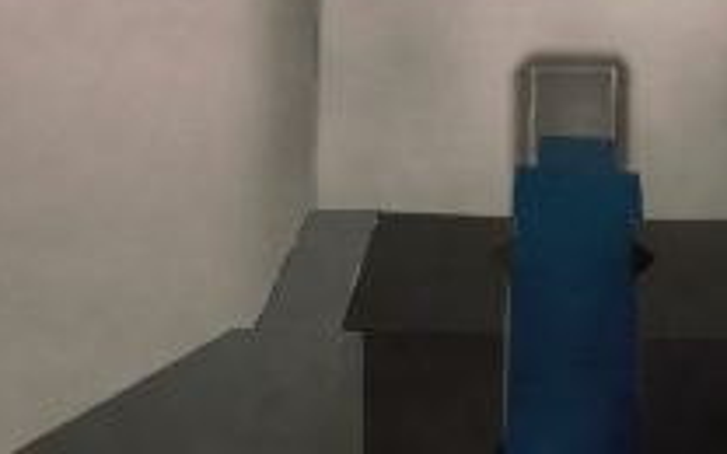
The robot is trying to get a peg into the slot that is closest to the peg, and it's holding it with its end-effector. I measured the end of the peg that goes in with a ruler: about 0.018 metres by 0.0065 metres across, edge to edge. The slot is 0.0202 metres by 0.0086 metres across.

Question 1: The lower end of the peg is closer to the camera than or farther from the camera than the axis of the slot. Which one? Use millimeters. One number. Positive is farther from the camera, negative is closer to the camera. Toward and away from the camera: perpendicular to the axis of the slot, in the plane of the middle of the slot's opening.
0.0

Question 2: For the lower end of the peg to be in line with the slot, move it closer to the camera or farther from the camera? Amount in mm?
0.0 mm

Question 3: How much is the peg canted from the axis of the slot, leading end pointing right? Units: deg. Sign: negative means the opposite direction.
+1

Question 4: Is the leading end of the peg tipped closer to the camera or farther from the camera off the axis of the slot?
closer

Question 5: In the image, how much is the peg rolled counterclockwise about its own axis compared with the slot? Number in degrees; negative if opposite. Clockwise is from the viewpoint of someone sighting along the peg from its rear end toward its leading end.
0

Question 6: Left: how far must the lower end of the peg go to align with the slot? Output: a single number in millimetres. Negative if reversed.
+0.1
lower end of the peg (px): (576, 238)
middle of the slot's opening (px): (572, 170)
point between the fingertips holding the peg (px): (570, 298)
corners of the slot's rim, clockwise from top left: (530, 65), (618, 67), (615, 276), (527, 274)
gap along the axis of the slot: 16.7 mm
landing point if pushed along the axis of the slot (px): (574, 171)
